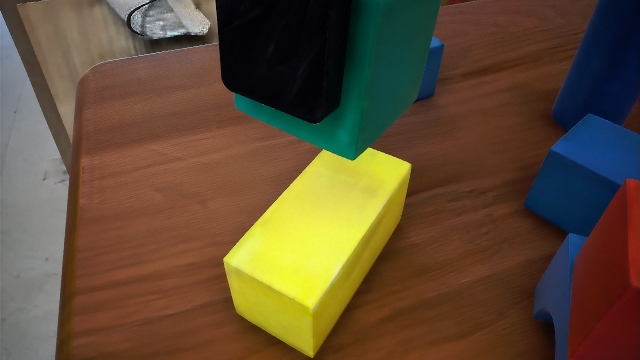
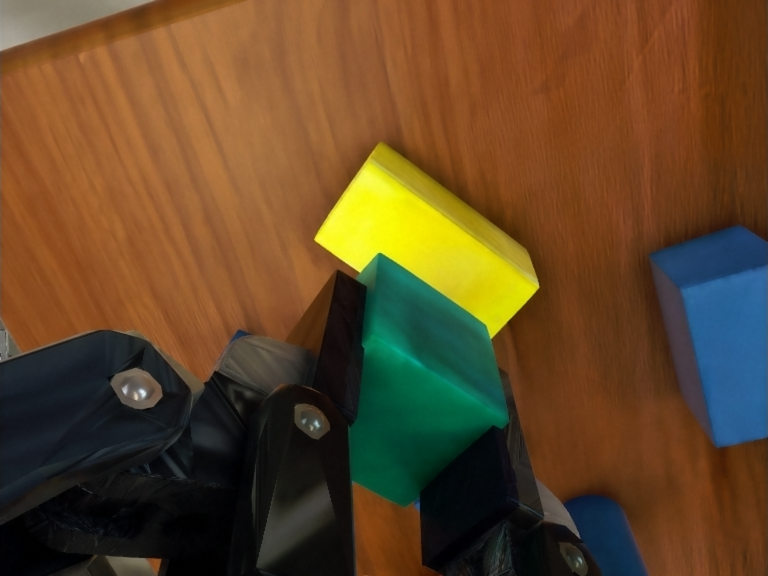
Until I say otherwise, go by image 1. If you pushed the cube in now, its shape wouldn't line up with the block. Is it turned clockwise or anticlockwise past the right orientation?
It's turned clockwise past it.
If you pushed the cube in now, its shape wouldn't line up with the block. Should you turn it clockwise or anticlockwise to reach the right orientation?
Turn it anticlockwise.
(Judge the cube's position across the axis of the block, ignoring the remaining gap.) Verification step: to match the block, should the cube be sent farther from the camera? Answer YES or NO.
YES
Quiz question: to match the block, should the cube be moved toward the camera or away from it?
Away from it
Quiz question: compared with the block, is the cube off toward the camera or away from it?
Toward it
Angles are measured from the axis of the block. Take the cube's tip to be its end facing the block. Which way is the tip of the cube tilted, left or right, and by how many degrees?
Left, 4 degrees
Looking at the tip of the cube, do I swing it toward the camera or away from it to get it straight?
Away
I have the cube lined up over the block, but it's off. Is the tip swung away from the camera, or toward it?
Toward the camera.
